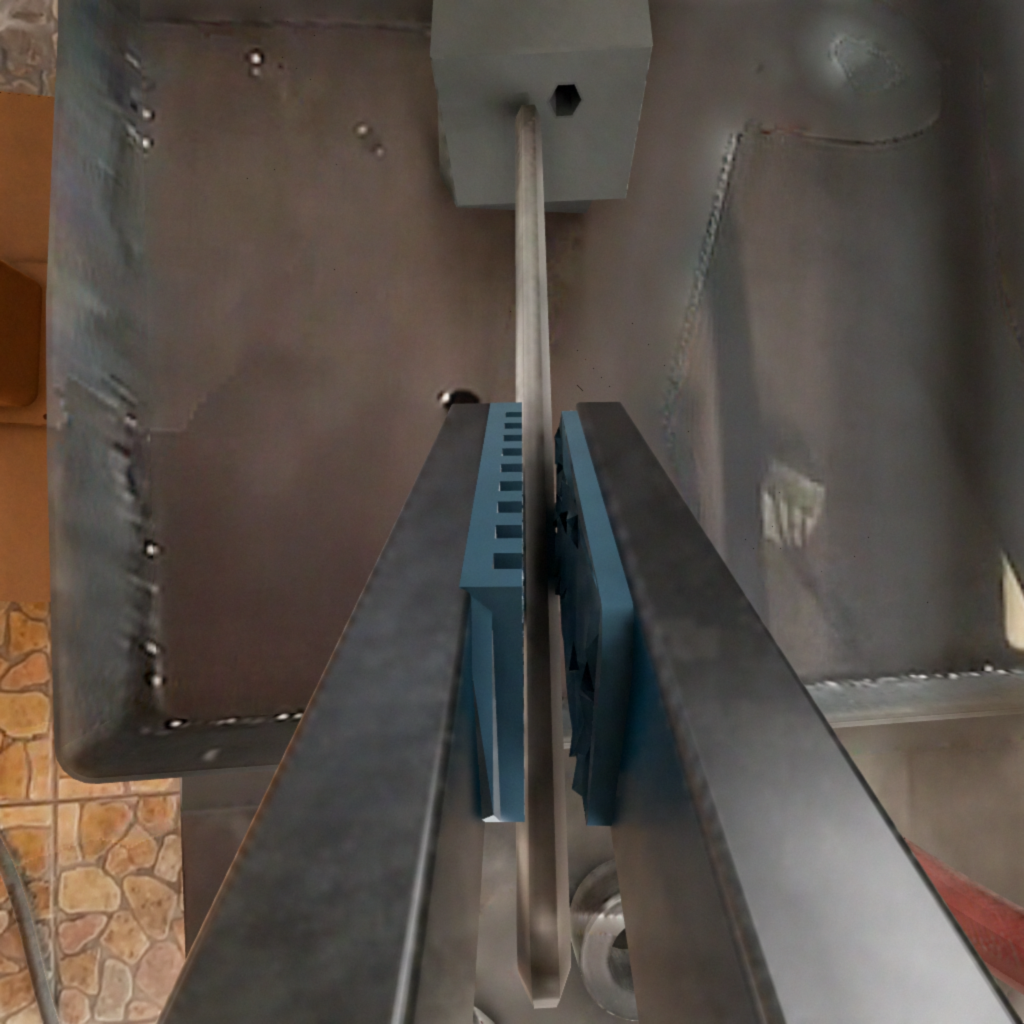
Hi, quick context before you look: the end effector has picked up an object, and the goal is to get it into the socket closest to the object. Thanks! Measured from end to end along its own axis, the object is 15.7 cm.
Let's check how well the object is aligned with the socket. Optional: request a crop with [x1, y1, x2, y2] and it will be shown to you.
[420, 30, 630, 240]
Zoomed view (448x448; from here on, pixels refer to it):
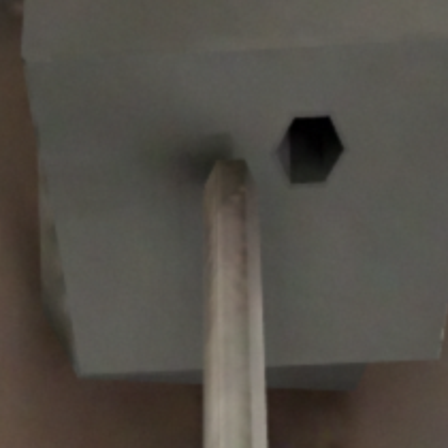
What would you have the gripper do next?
Swing the object's rear end 9° away from the viewer, pivoting on its leading end. Shift the object 8.2 mm to the right. Then push it straight in.
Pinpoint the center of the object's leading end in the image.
[230, 187]
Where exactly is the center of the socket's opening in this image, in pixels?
[309, 150]
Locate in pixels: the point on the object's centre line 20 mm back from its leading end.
[232, 308]
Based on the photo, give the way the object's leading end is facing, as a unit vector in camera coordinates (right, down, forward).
[0.00, -0.90, 0.45]
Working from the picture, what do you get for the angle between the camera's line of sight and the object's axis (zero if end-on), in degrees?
28
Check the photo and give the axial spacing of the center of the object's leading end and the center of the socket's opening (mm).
4.1
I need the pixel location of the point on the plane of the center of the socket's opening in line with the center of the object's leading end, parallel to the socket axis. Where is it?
[230, 158]
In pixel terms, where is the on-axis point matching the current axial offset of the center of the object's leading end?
[310, 179]
